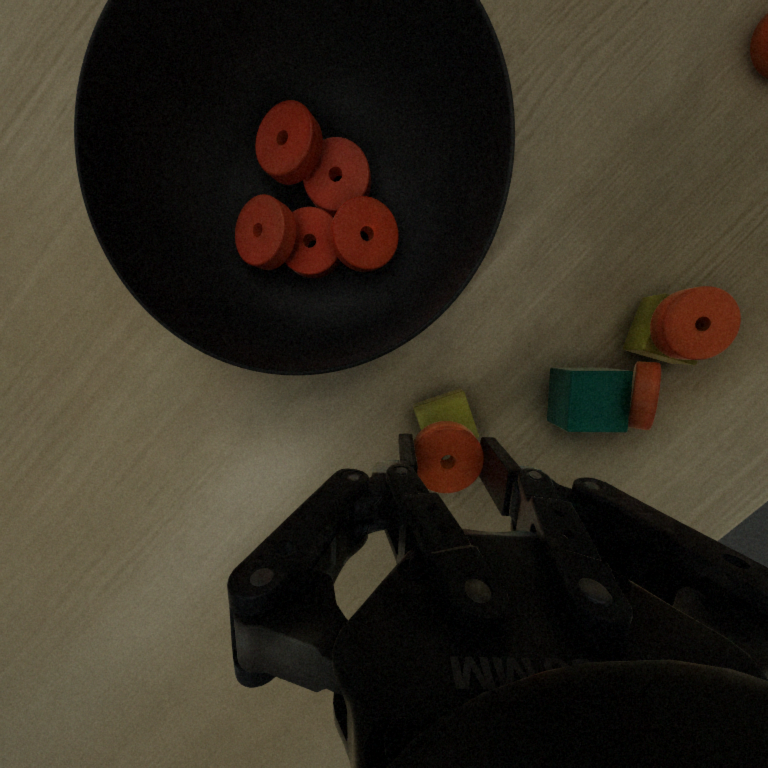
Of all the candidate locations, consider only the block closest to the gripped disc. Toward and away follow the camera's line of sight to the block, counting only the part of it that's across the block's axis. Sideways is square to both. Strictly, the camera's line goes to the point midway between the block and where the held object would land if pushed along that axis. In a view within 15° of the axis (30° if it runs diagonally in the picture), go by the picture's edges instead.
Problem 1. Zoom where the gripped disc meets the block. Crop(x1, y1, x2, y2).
crop(350, 330, 510, 490)
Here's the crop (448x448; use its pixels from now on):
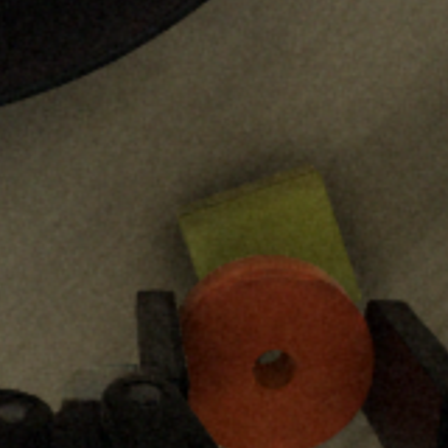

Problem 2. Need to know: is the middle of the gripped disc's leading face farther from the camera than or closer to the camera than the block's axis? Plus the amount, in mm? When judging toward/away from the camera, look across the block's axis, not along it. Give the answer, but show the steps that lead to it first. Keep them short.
Leading end at (263, 343), block at (270, 259)
Gap along the axis ≈ 19.5 mm
Pushed straight on, it lands at (250, 312)
Its miss has a component of 39.6 px farther from the camera
Scale that way ≈ 4.6 px/mm
Offset = 39.6 / 4.6 = 8.6 mm
Final answer: Farther, 8.6 mm

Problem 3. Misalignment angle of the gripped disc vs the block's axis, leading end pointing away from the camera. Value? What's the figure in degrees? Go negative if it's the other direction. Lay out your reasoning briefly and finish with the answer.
If it were straight, the gripped disc would be seen about 21° from end-on
It's seen about 28° from end-on
Its rear end leans 28 - 21 = 7° farther from the camera, so its leading end points closer to the camera
Final answer: -7
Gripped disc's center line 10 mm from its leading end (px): (273, 368)
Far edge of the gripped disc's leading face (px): (302, 421)
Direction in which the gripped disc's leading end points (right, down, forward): [0.00, -0.23, 0.97]
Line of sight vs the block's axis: 16°
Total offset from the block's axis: 12.2 mm
